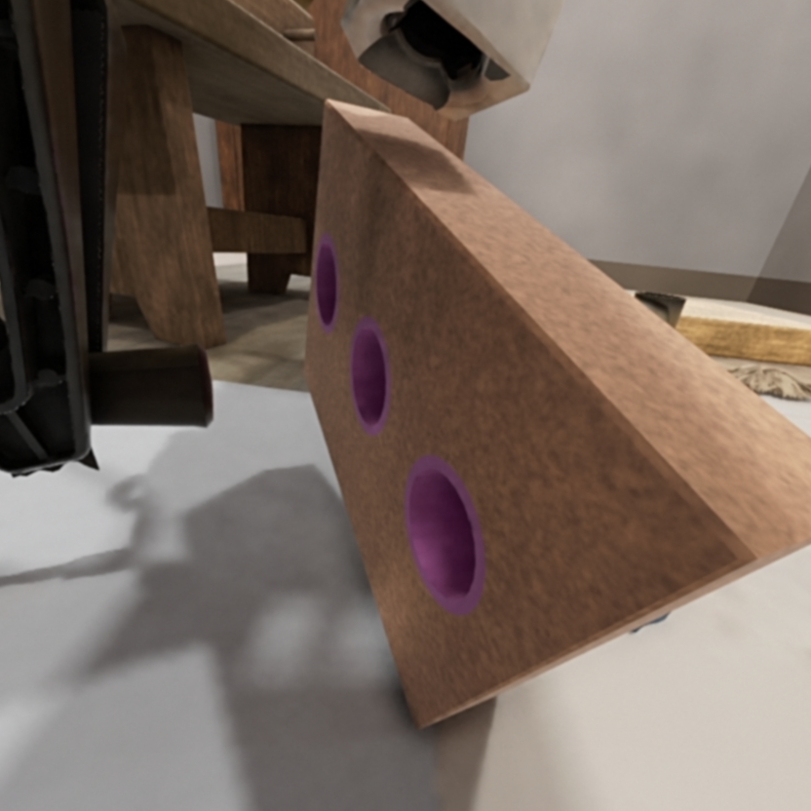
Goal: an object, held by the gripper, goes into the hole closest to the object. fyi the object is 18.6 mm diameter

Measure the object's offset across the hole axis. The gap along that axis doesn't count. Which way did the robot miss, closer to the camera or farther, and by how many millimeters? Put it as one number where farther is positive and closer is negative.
+4.5 mm
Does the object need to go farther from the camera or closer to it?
Closer to the camera, by 4.5 mm.
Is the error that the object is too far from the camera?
Yes
